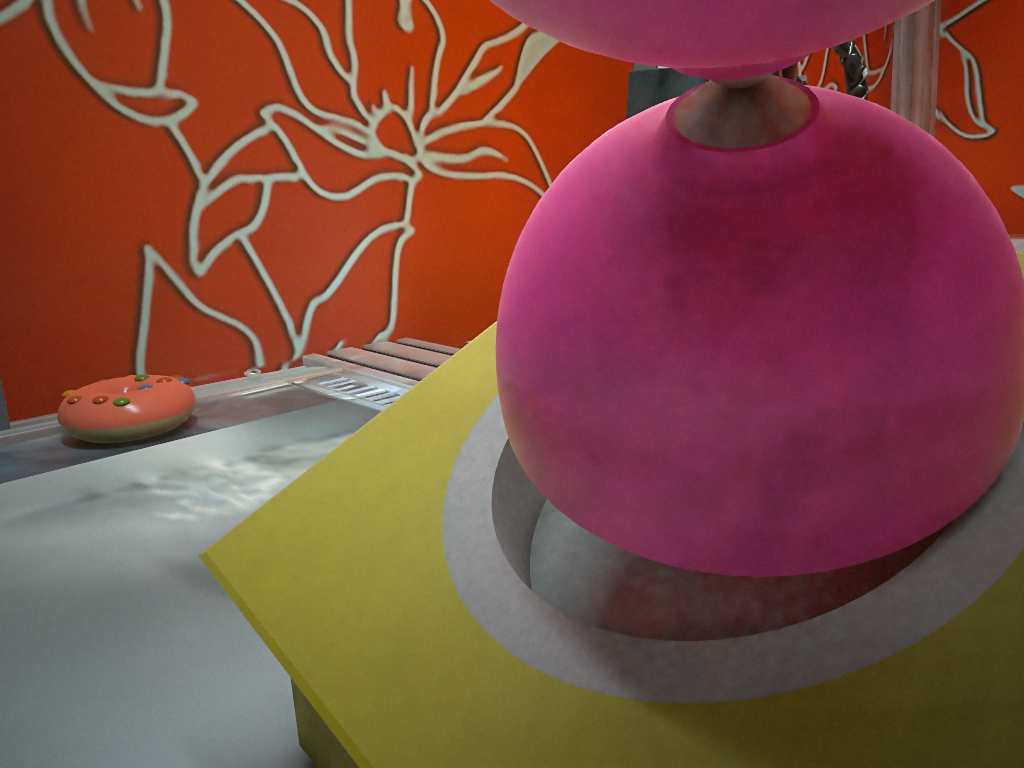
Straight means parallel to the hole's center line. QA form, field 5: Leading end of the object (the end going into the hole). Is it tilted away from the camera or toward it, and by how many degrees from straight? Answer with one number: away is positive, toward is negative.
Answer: 7.9°

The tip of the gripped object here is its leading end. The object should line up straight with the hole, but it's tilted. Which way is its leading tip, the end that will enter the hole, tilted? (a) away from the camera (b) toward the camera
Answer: a

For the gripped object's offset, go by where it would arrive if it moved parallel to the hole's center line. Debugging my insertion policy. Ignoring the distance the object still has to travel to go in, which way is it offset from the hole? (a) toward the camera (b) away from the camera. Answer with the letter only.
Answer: b

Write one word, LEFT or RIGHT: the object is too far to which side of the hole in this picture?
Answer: RIGHT

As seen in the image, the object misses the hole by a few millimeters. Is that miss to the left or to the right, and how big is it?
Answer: To the right, 8 mm

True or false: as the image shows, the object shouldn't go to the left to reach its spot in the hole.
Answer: False

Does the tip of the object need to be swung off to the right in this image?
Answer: Yes.
